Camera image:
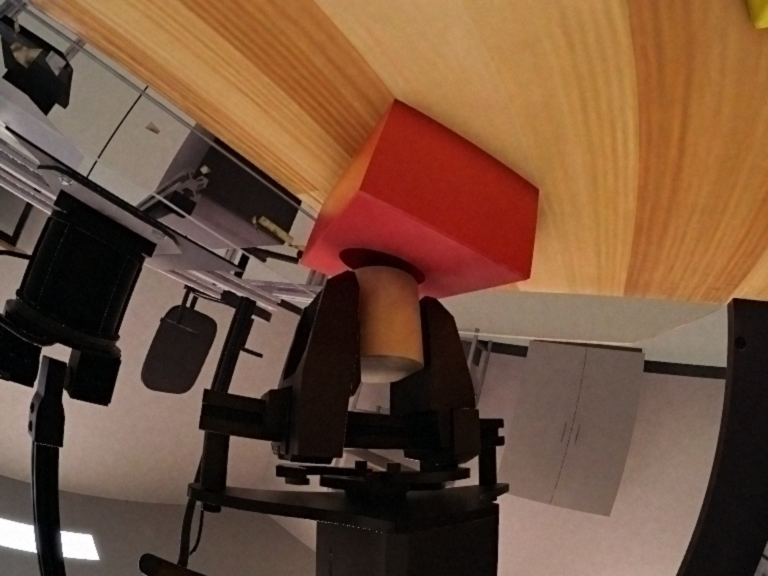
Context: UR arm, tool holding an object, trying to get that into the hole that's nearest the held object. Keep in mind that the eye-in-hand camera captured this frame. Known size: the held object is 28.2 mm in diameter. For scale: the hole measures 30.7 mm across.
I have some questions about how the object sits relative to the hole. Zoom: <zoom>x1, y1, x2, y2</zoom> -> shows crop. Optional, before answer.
<zoom>300, 180, 500, 380</zoom>
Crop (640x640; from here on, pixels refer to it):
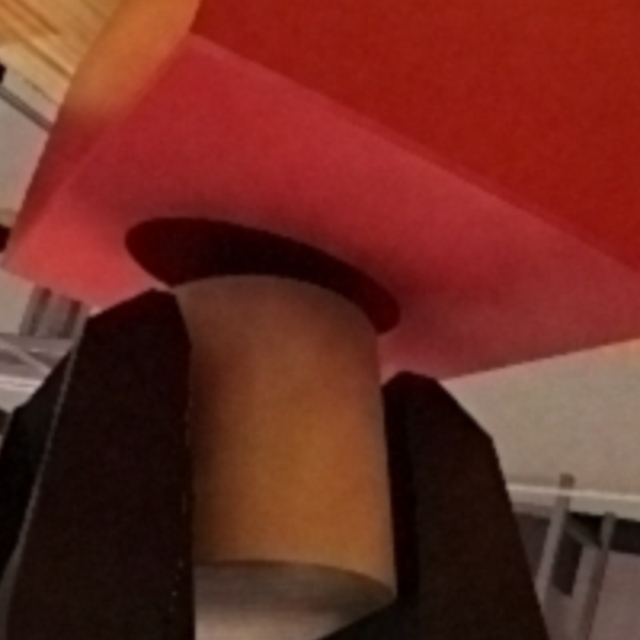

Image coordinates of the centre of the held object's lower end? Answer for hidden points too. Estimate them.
(246, 347)

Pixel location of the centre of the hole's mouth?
(261, 283)

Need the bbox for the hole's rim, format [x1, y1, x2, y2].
[124, 217, 400, 337]

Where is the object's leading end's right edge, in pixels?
(373, 356)

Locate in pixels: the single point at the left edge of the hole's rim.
(124, 242)

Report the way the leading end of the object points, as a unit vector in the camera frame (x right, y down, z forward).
[-0.02, -0.85, 0.52]

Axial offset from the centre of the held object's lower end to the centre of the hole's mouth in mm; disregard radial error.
6.7 mm

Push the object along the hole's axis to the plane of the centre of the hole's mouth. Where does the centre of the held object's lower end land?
(263, 290)

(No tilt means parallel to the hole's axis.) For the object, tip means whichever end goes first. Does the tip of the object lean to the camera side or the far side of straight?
It leans to the far side, by 18°.

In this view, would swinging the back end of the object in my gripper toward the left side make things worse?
No

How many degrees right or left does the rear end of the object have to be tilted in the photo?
15° left.

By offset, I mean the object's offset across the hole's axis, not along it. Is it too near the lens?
No

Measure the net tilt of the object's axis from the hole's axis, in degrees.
23°
